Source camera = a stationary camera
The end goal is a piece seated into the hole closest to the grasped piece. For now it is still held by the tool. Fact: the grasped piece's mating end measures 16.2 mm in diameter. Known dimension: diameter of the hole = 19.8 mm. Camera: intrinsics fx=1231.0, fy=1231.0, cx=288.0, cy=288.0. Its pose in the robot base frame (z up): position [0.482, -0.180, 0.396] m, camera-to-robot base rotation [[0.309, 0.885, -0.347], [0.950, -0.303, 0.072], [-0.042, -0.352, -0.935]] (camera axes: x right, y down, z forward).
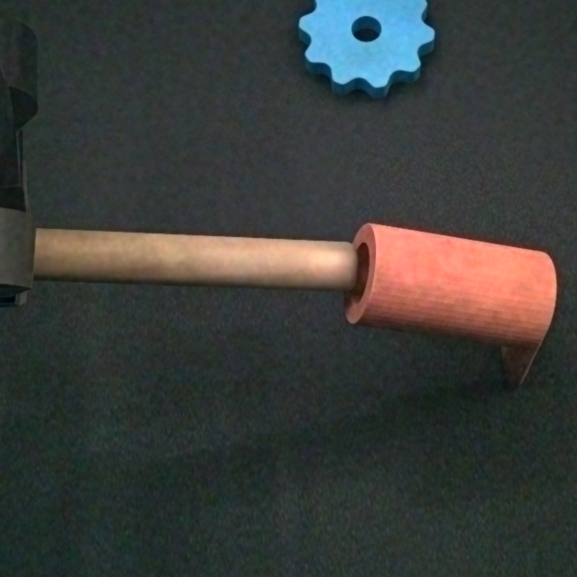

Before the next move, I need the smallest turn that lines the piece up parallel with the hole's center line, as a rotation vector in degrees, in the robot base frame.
[-4, -1, -6]
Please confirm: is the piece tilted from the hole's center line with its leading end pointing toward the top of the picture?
Yes
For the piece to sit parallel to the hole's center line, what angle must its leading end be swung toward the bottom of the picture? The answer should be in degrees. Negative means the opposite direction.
7
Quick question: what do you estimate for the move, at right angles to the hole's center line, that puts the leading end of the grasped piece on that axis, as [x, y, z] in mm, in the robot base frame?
[3.7, -0.2, 3.8]
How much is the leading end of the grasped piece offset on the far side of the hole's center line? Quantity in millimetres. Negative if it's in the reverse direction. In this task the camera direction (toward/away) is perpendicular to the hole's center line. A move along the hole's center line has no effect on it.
5.0
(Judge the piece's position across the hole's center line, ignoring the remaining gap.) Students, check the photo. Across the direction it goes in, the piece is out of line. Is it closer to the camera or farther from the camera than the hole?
Farther
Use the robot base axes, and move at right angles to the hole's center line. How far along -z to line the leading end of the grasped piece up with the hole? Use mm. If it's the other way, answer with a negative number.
-3.8
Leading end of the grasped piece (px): (353, 267)
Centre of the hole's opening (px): (359, 273)
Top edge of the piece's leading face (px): (354, 243)
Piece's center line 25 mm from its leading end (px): (276, 264)
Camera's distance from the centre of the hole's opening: 38.5 cm
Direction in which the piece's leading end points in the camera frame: [0.98, 0.02, 0.22]
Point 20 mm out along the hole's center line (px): (297, 264)
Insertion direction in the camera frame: [0.96, 0.14, 0.23]
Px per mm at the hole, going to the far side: 0.9
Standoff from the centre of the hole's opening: 0.7 mm
